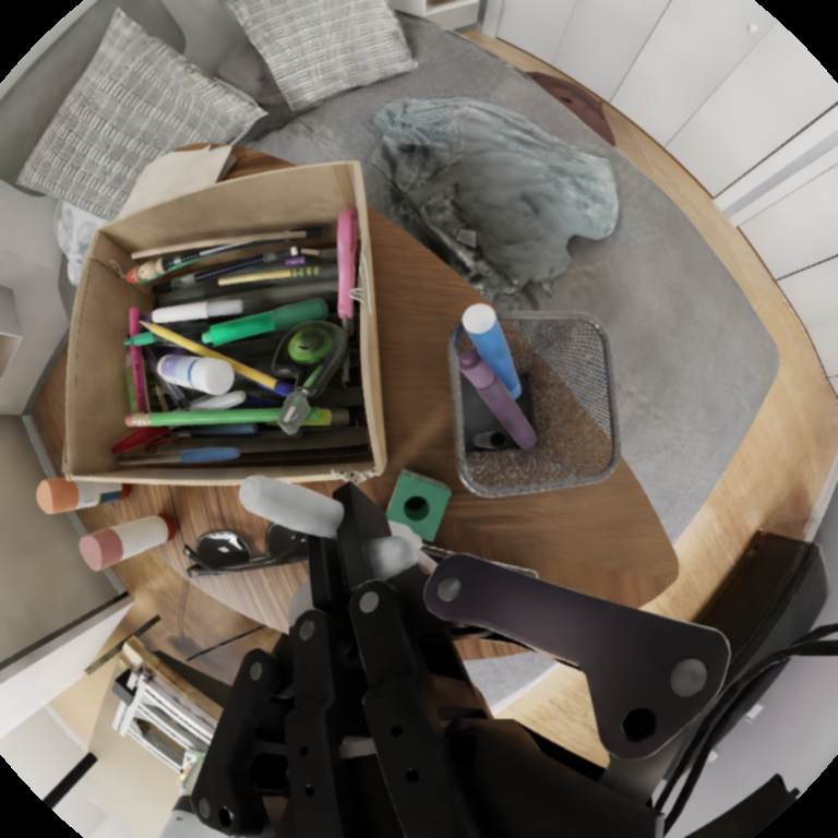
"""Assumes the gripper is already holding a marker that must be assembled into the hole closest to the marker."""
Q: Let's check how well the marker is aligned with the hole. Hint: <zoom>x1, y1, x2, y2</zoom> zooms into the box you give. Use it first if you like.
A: <zoom>360, 470, 470, 580</zoom>
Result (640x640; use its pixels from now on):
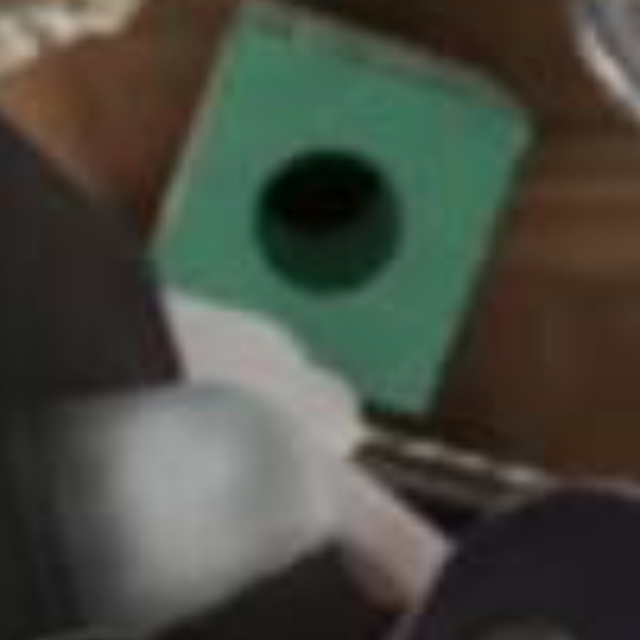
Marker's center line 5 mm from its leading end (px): [332, 428]
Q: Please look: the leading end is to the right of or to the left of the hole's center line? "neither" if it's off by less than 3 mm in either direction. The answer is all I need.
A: neither
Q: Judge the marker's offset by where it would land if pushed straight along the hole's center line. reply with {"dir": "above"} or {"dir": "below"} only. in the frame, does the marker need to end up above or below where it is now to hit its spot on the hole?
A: {"dir": "above"}
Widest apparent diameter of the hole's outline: 149 px
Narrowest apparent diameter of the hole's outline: 144 px
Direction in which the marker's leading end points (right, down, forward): [0.35, 0.40, 0.85]
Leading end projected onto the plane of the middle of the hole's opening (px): [323, 263]
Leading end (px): [354, 434]
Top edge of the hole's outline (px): [327, 149]
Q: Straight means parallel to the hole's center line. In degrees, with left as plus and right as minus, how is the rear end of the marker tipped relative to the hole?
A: +23°
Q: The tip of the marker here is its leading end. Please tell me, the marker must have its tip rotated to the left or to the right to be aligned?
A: To the left.
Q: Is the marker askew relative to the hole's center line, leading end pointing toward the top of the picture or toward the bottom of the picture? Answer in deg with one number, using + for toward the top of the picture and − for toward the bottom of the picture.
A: -20
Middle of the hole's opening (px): [327, 222]
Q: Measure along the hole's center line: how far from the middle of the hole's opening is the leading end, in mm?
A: Can't tell exactly from nearly end-on: probably 62 to 87 mm. A look from the side would settle it.
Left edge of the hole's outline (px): [253, 223]
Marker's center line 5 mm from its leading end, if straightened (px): [357, 451]
